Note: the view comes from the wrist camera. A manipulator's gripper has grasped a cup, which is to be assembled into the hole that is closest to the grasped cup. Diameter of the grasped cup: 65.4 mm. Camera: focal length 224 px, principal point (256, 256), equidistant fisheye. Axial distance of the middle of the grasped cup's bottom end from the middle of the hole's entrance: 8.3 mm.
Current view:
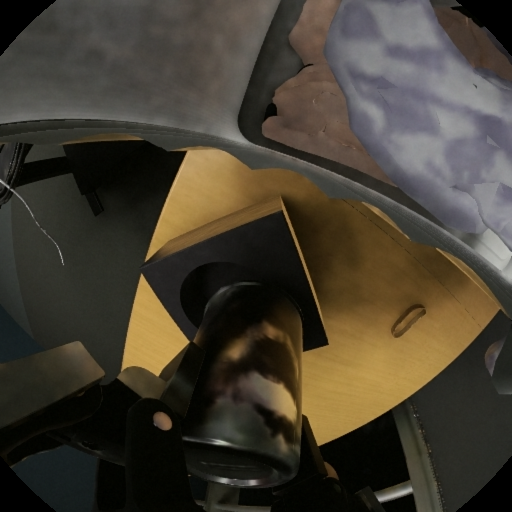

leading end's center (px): (253, 327)
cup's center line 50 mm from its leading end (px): (241, 387)
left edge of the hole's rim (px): (179, 296)
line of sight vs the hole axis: 40 degrees
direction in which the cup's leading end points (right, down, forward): [0.10, -0.28, 0.96]
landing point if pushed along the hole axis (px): (254, 318)
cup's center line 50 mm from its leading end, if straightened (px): (244, 396)
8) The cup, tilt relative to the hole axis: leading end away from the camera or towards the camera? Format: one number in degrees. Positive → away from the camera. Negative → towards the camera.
8
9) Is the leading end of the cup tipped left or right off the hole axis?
right
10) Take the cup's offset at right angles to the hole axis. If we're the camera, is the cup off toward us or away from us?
away from us
